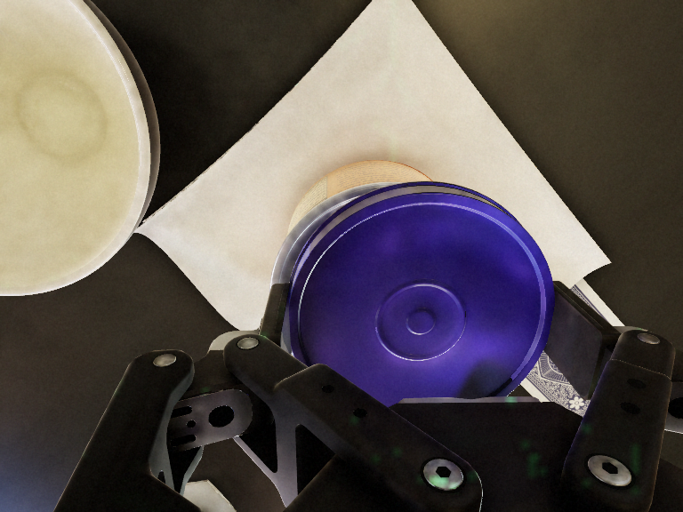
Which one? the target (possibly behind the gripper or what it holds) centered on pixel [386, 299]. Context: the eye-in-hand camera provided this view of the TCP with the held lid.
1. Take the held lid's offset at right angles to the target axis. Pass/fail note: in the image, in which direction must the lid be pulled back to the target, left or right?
Left
